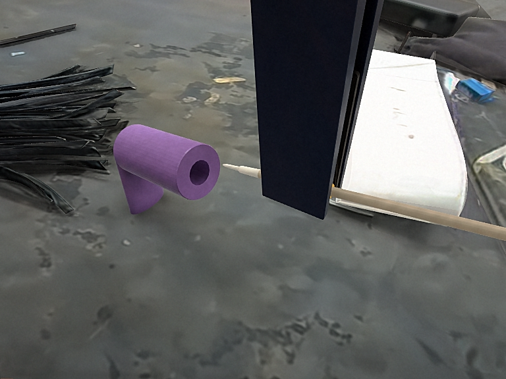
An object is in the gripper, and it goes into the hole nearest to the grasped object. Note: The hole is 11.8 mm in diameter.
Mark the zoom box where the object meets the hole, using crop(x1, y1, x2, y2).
crop(170, 110, 270, 210)
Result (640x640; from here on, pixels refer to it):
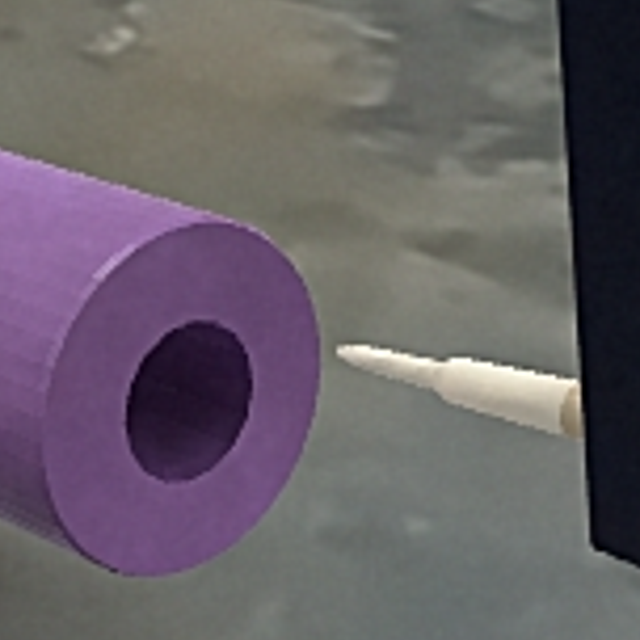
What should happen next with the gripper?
Tilt the object's rear end 4 deg down in the image and 5 deg toward the camera, pivoting on its leading end. Shift the object 7.0 mm down in the image and 6.2 mm toward the camera. Then push it straight in.
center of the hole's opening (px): (190, 402)
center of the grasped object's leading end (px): (339, 351)
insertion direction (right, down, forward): [-0.77, -0.29, 0.57]
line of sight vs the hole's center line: 45 deg
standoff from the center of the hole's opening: 6.0 mm
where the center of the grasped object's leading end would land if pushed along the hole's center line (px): (280, 331)
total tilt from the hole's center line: 7 deg
